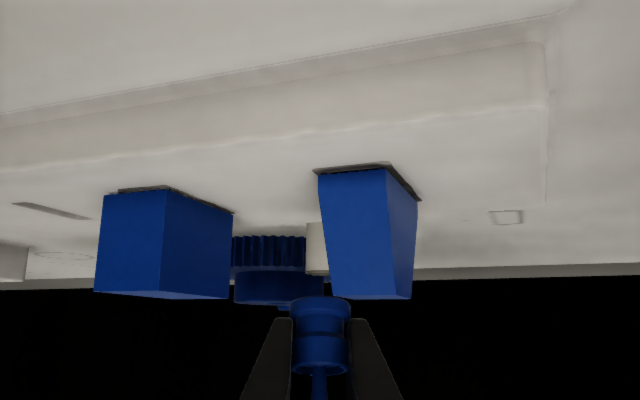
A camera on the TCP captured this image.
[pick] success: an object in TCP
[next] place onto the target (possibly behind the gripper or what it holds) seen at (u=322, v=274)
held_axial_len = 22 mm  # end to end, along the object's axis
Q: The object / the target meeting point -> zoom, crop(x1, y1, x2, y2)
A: crop(220, 210, 410, 400)
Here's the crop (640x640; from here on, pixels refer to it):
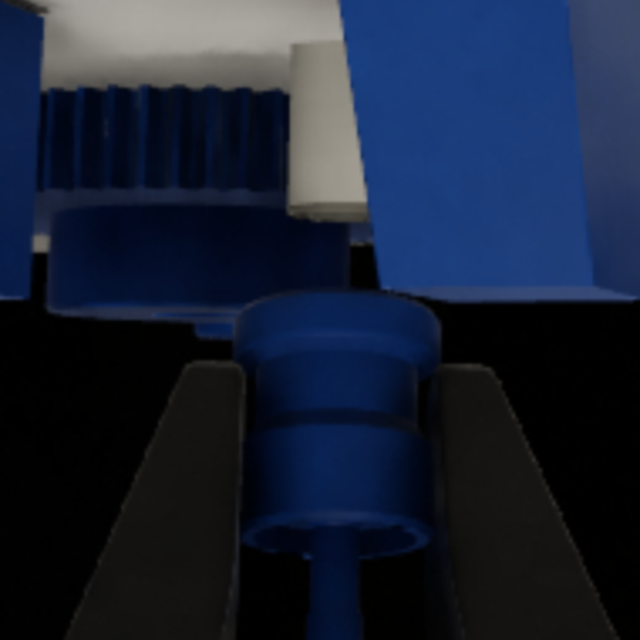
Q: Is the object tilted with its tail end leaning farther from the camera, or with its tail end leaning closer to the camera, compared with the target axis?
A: Closer
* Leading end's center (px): [337, 319]
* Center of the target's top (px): [345, 216]
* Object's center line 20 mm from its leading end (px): [334, 616]
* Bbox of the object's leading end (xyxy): [234, 285, 440, 350]
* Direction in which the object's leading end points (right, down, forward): [0.01, -0.87, 0.48]
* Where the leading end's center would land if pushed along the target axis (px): [338, 214]
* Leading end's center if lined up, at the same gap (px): [343, 320]
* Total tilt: 15°
